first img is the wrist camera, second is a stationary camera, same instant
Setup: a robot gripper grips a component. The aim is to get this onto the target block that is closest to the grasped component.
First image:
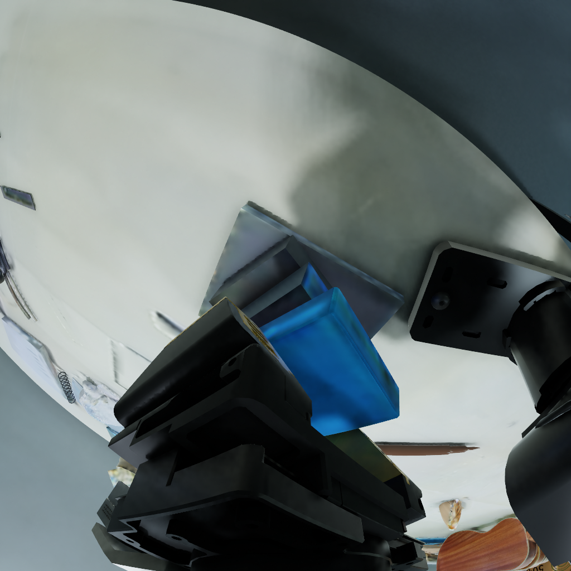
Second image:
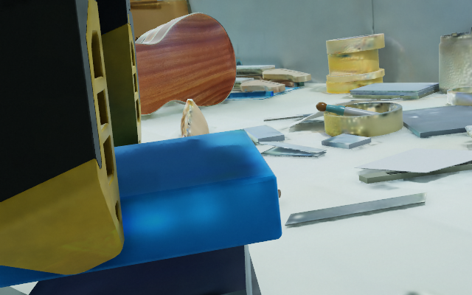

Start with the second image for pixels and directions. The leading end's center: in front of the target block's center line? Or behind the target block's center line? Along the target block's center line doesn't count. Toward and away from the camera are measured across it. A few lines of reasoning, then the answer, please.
The second image: leading end at (118, 223), target block at (147, 258)
The first image: leading end at (292, 374), target block at (286, 359)
Let g be the gap along the axis, d the offset away from the second image's camera, and s the offset to the right in the second image
s ≈ -7.1 mm
In the second image it looks 13.2 mm out along the axis: 0.91 g + 0.42 d + 0.01 s = 13.2
In the first image it looks 5.7 mm across the axis (right is positive): 0.88 d - 0.47 s = 5.7
Solving: g = 13.3 mm, d = 2.7 mm
=> behind
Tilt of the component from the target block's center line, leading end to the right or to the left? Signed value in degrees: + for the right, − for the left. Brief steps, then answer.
Leading end at (118, 223)
10 mm back along its center line: (112, 195)
If it were straight, that would be at (112, 194)
The difference has a component of 0.3 px to the right
At about 3.19 px/mm, that's 0.3 / 3.19 = 0.1 mm
Its rear end leans asin(0.1 / 10) = 1° that way, so its leading end points to the left
=> -1
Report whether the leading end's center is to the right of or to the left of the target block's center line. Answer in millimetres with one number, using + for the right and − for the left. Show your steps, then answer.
Leading end at (118, 223), target block at (147, 258)
Gap along the axis ≈ 13.4 mm
Pushed straight on, it lands at (125, 260)
Its miss has a component of 21.8 px to the left
Scale that way ≈ 3.07 px/mm
Offset = 21.8 / 3.07 = 7.1 mm
=> -7.1
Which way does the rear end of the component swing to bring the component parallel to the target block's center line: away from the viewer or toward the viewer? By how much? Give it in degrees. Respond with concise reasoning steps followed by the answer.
If it were straight, the component would be seen about 70° from end-on
It's seen about 69° from end-on
Its rear end leans 70 - 69 = 1° toward the viewer, so its leading end points away from the viewer
=> away, 1 deg
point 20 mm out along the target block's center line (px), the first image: (277, 385)
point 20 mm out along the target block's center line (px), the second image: (136, 202)
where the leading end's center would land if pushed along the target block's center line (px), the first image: (298, 357)
